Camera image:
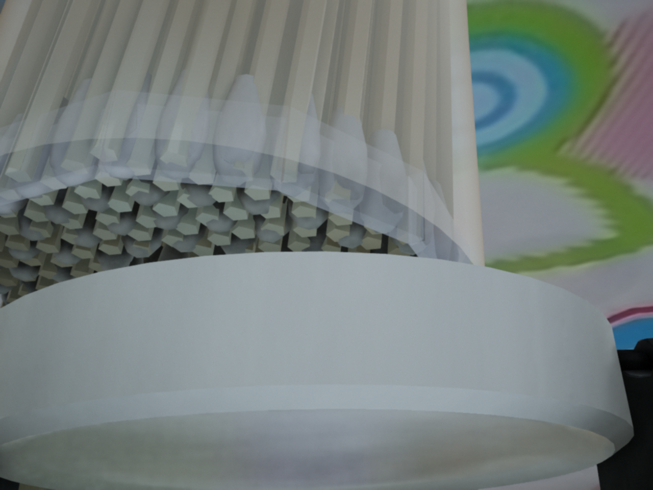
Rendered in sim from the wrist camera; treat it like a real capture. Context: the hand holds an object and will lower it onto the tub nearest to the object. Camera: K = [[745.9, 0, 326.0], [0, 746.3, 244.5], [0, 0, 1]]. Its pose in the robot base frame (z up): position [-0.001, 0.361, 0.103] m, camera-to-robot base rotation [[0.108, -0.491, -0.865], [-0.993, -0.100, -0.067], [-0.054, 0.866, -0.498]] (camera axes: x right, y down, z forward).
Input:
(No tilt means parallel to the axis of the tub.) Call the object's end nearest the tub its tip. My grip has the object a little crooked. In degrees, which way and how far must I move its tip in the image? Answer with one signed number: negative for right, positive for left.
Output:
-6°

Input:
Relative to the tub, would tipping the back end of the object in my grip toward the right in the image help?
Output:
No
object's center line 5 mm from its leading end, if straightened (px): (297, 422)

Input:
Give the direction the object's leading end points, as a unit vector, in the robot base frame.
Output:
[0.09, 0.09, -0.99]

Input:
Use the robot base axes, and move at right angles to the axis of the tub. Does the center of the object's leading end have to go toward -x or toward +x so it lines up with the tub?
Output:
-x
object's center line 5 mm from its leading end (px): (302, 424)

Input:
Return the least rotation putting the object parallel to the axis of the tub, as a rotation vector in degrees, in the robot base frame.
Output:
[-5, 5, 0]
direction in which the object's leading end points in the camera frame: [-0.03, -0.91, 0.41]
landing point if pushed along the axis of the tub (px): (305, 310)

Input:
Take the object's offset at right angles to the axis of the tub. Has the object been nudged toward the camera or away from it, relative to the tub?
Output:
Toward it

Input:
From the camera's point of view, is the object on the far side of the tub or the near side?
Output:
The near side
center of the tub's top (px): (213, 315)

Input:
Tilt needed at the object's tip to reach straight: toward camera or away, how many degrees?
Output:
Away, 5°

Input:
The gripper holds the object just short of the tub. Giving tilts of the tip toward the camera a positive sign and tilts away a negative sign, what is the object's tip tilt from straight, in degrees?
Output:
+5°
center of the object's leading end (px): (301, 369)
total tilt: 7°
